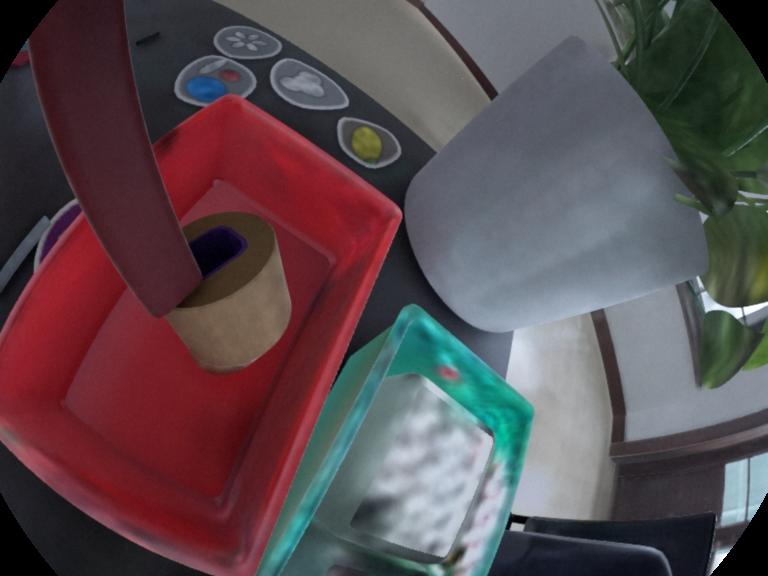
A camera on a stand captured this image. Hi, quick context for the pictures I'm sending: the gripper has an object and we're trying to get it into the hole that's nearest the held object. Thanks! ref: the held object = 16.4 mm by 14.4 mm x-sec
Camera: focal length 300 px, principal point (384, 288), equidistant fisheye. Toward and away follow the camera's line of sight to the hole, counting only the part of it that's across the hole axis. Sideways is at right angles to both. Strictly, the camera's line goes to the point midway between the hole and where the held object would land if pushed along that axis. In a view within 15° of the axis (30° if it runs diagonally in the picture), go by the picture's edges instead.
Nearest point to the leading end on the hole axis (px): (206, 249)

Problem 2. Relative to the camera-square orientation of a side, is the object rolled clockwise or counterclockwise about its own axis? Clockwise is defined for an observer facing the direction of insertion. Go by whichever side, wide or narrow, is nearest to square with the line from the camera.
Counterclockwise
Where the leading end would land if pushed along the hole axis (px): (170, 288)
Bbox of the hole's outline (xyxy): [175, 228, 241, 279]
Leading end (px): (168, 286)
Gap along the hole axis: 0.7 mm

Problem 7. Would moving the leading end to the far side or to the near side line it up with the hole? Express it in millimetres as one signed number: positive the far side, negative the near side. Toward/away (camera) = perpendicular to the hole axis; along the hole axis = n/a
5.6

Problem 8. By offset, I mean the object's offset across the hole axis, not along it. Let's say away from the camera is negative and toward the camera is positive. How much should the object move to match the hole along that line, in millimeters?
-5.6 mm
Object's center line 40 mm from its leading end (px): (97, 130)

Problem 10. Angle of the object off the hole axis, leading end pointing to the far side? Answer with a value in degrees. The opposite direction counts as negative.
1

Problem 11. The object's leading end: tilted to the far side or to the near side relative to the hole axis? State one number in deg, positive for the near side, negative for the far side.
-1
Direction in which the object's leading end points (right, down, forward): [-0.08, 0.65, 0.75]

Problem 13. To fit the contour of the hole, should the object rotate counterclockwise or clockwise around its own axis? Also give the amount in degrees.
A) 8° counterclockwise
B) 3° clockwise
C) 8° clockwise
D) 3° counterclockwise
C
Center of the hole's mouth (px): (207, 251)
